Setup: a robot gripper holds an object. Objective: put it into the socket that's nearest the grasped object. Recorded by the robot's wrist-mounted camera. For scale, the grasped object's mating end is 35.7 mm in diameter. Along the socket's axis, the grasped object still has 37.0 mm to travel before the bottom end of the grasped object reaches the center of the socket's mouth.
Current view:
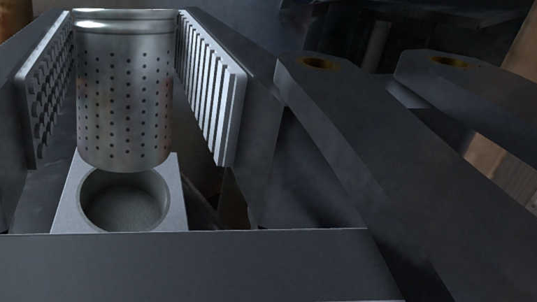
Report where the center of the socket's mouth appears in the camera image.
[123, 192]
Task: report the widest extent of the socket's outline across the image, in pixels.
87
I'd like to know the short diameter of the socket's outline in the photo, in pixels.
72
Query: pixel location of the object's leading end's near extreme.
[123, 175]
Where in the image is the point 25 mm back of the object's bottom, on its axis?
[124, 86]
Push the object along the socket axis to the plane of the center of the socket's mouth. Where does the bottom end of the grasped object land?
[122, 218]
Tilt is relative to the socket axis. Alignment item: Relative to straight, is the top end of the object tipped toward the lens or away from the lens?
The top end is tipped 14° away from the lens.
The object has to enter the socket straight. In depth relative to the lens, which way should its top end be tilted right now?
Toward the lens
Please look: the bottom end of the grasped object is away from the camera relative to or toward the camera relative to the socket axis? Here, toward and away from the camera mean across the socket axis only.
Toward
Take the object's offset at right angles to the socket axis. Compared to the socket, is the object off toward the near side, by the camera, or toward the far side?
Toward the near side, 13.2 mm.
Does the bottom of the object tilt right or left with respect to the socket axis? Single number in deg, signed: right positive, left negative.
1
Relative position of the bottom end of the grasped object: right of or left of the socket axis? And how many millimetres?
0.0 mm
